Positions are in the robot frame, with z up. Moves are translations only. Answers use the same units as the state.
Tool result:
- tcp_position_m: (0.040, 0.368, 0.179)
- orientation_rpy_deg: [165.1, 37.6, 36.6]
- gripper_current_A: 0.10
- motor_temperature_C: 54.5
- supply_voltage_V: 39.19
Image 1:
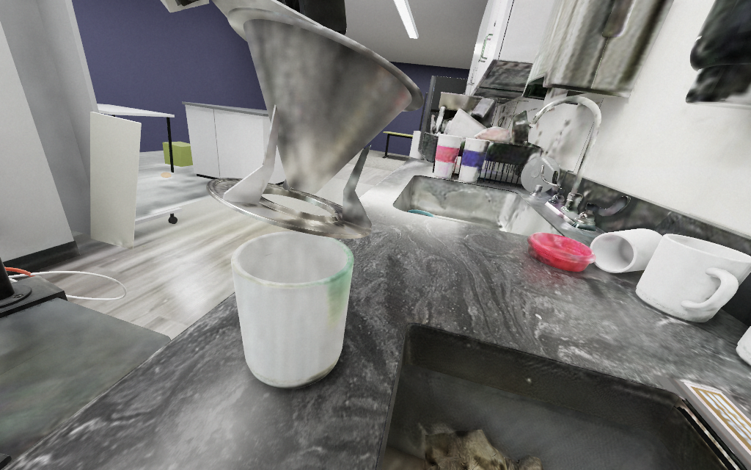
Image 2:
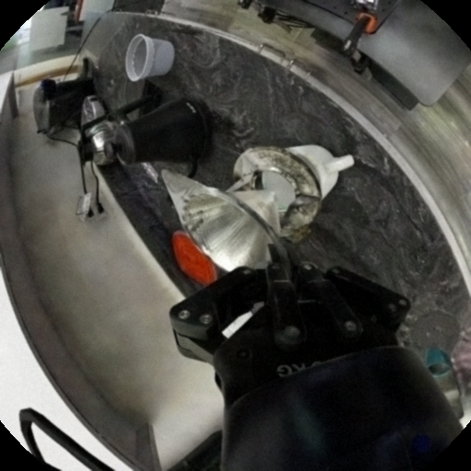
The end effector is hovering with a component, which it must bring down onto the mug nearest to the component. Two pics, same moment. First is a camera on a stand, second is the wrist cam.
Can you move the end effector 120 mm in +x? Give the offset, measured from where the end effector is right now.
(0.120, 0.000, 0.000)
